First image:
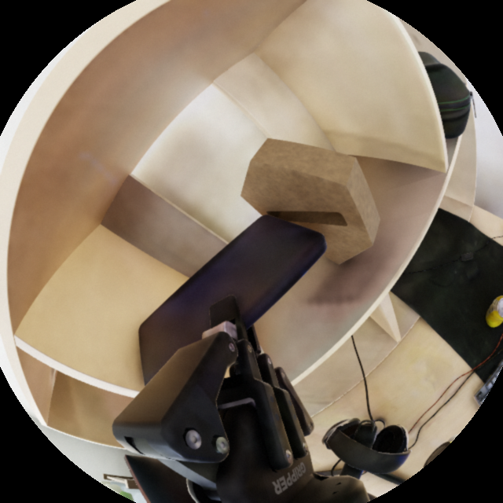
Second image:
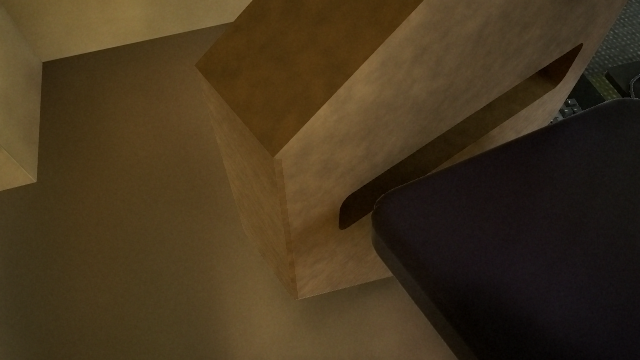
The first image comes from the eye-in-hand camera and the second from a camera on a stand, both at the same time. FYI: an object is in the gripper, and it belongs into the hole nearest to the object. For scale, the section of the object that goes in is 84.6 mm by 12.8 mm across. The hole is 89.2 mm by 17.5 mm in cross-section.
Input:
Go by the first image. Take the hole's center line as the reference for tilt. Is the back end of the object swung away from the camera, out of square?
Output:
No

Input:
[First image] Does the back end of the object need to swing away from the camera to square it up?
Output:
Yes

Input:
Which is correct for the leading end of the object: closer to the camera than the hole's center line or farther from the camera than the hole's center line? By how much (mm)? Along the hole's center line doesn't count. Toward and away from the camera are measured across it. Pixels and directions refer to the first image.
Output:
0.4 mm closer

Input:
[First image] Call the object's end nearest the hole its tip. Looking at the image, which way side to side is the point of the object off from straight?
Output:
Right

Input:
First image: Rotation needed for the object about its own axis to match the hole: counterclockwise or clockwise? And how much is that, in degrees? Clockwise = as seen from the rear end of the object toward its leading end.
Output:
4° counterclockwise

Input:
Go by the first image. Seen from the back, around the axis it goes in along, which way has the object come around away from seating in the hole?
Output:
Clockwise
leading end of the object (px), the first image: [293, 225]
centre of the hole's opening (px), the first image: [300, 216]
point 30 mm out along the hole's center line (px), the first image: [286, 245]
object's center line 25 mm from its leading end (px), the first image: [273, 244]
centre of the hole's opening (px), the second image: [470, 130]
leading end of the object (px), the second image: [501, 155]
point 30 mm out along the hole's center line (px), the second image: [563, 208]
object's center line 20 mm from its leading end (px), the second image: [565, 203]
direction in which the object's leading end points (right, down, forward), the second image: [-0.43, -0.57, 0.70]
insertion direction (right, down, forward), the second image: [-0.59, -0.66, 0.45]
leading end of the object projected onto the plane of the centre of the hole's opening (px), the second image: [468, 128]
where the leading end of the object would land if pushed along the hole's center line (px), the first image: [298, 215]

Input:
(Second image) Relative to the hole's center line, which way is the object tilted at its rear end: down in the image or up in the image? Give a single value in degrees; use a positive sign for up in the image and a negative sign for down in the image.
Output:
2

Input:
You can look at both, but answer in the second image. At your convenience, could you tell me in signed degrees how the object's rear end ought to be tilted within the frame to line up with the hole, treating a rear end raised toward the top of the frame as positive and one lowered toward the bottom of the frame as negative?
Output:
-2°
